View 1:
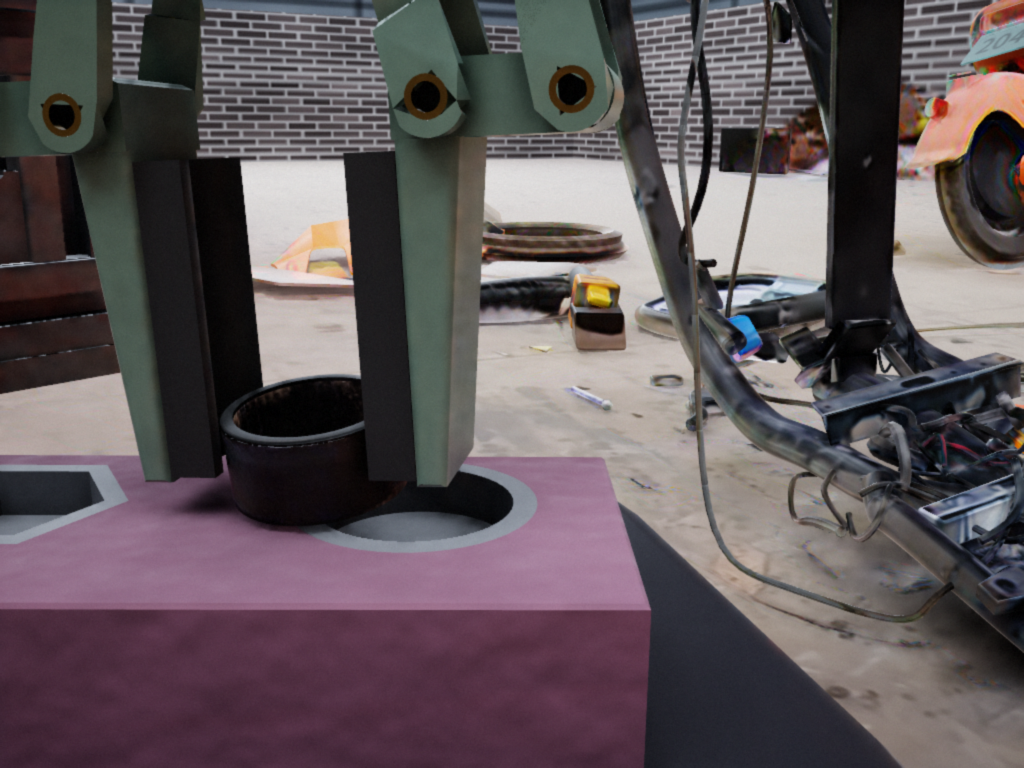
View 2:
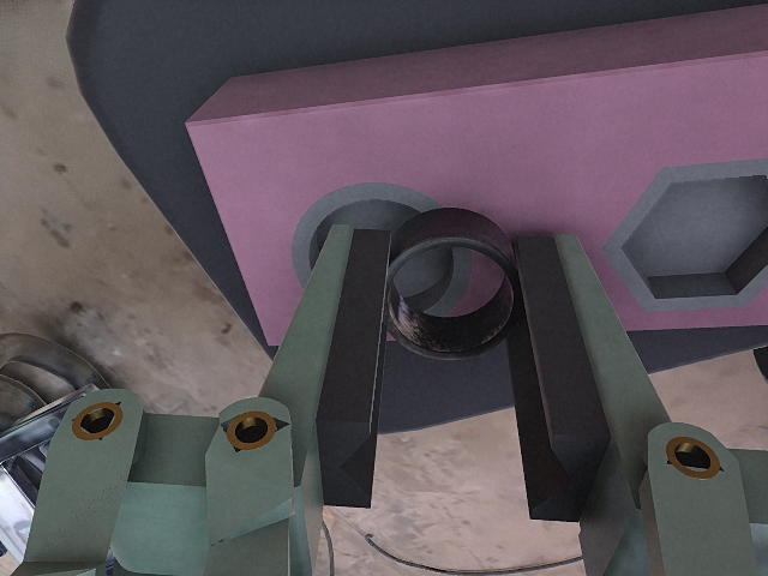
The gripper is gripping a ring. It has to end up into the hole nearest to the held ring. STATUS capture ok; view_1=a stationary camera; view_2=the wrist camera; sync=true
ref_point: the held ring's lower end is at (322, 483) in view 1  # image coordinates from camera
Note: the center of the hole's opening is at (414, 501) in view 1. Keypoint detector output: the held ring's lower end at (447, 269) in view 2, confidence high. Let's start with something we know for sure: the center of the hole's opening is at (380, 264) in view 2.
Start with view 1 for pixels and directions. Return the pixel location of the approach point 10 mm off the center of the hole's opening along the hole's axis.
(413, 445)
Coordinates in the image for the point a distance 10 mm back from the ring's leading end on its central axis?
(314, 429)
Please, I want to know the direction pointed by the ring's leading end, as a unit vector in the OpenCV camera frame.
[0.07, 0.93, 0.37]
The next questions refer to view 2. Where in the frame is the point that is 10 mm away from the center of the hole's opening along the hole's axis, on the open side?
(374, 290)
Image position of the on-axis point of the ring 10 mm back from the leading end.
(449, 291)
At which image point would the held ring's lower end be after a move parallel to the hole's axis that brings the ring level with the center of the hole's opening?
(448, 261)
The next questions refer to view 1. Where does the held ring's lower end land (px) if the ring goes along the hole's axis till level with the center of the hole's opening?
(323, 500)
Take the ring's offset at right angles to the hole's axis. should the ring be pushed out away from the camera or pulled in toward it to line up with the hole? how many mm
pulled in toward the camera, 3 mm
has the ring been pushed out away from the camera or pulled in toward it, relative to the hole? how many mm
pushed out away from the camera, 3 mm
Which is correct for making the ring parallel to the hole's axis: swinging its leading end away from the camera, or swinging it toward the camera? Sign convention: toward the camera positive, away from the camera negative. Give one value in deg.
6
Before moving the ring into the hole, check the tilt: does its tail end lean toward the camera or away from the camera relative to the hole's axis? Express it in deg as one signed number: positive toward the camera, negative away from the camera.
6
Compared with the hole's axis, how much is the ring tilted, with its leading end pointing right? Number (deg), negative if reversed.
5
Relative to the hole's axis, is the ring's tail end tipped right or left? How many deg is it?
Left, 5°
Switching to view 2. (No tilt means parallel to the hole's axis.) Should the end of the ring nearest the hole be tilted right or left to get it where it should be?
right
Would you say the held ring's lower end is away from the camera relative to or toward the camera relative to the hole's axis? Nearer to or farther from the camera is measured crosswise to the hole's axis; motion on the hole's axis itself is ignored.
Toward
